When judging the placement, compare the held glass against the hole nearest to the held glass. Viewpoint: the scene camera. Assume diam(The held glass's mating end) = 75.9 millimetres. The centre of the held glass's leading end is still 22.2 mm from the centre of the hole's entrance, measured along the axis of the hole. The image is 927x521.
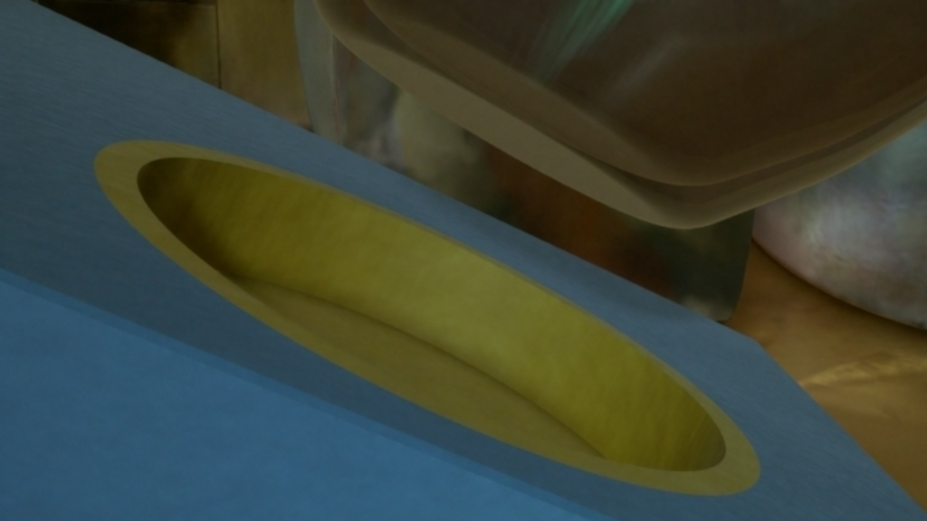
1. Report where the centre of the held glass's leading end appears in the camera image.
(502, 133)
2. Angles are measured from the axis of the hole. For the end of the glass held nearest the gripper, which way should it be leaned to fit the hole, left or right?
left
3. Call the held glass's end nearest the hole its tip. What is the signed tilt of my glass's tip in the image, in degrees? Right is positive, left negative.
-3°
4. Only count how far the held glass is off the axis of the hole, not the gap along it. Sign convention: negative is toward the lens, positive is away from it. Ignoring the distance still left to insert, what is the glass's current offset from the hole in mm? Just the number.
-1.4
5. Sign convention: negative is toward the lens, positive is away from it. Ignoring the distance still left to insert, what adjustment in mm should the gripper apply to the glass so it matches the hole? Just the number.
1.4
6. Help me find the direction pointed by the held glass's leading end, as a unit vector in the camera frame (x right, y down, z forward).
[-0.49, 0.87, 0.01]
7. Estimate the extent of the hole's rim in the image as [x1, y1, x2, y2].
[139, 158, 725, 471]
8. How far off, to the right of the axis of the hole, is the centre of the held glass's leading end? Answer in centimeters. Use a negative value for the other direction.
-0.30
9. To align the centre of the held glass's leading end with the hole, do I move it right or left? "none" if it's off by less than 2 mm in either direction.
right
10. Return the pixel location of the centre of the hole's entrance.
(447, 302)
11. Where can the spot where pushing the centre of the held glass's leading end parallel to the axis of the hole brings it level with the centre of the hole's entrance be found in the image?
(424, 293)
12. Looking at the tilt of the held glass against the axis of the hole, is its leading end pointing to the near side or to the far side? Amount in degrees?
near side, 10°
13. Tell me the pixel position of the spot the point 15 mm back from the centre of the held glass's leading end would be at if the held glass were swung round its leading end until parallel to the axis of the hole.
(558, 19)
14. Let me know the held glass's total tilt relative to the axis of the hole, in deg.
11°
